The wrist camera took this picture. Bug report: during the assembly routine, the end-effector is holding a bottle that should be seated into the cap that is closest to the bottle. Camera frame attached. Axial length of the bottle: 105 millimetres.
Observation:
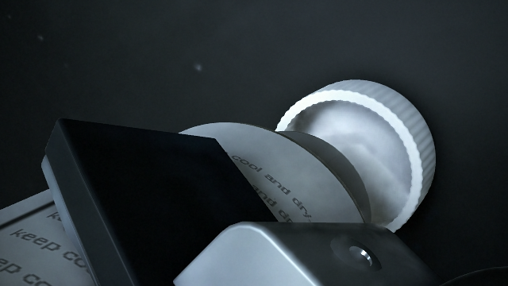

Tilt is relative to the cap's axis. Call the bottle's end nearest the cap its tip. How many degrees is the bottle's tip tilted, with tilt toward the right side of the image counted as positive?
-4°

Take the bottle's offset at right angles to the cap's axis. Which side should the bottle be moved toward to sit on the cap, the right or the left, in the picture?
right

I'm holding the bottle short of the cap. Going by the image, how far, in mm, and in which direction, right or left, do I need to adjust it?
2.9 mm, right

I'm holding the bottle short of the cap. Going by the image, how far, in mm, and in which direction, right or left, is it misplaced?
2.9 mm, left

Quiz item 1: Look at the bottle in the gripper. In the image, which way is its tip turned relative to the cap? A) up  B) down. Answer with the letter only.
B

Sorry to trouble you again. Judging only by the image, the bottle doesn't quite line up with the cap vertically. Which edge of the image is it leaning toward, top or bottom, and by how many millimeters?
Bottom, 2.6 mm
